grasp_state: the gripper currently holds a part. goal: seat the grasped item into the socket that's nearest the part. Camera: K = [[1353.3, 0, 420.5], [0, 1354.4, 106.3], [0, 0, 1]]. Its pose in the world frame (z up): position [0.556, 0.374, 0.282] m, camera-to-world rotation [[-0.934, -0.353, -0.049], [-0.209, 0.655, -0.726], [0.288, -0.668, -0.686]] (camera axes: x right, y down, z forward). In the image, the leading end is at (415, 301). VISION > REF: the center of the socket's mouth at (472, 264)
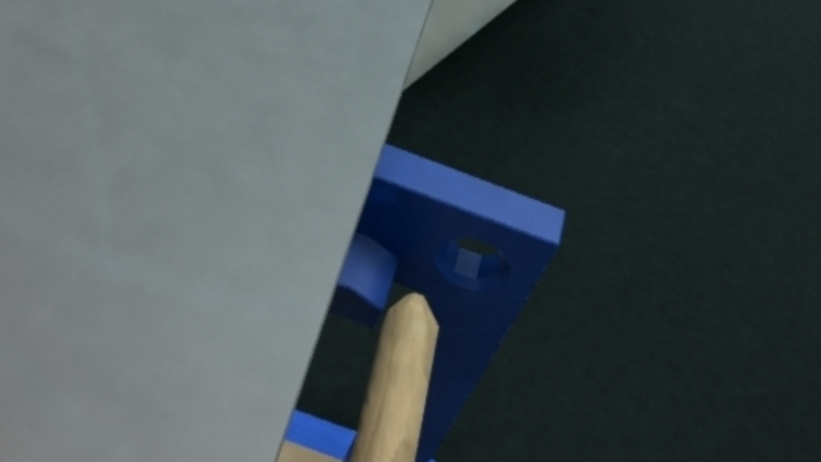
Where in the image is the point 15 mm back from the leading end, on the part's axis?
(401, 366)
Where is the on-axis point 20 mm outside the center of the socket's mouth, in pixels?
(448, 362)
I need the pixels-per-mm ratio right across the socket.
6.2
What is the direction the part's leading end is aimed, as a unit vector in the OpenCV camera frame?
[0.13, -0.51, 0.85]
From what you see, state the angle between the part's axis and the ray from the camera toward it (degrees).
40
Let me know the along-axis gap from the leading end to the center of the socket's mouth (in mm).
12.1
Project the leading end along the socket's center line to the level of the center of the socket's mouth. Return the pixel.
(431, 243)
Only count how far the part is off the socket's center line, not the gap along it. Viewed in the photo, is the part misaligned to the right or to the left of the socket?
Left
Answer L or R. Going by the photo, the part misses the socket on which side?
L
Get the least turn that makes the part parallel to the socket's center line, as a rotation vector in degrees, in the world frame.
[-13, 0, -1]
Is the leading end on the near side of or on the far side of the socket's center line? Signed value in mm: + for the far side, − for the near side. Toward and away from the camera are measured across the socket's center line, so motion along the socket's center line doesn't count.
-2.3
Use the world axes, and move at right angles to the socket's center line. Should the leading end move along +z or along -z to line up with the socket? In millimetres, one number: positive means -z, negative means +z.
+1.2
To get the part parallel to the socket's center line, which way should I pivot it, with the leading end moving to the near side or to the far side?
Near side
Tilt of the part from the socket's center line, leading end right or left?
Left
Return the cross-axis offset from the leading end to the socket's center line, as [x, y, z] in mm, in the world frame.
[-7.5, 0.0, -1.2]
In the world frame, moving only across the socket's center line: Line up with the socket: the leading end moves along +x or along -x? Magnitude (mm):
7.5 mm -x
